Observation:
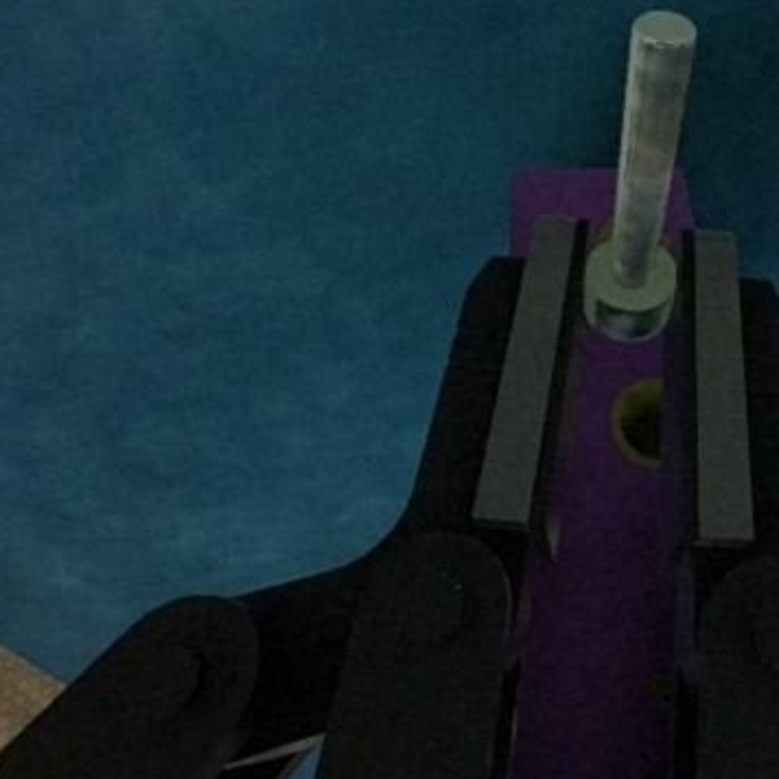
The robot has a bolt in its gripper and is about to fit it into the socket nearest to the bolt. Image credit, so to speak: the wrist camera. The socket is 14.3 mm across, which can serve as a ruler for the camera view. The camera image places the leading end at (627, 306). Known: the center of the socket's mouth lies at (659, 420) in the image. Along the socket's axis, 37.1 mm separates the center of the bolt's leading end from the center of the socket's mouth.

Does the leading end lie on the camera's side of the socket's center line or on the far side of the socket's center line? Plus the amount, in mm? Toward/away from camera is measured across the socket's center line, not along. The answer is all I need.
camera's side, 2 mm
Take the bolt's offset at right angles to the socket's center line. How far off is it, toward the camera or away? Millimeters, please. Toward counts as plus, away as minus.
+2 mm
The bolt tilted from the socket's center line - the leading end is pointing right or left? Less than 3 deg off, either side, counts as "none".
none
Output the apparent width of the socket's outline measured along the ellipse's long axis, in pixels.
79 px
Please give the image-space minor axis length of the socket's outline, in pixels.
73 px
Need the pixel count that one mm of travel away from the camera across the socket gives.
5.1
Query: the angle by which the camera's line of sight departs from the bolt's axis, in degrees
35 deg
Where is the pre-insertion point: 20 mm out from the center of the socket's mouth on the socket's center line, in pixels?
(674, 366)
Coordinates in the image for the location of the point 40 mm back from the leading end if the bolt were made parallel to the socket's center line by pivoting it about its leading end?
(663, 46)
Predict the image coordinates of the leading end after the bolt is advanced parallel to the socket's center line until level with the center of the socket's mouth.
(610, 422)
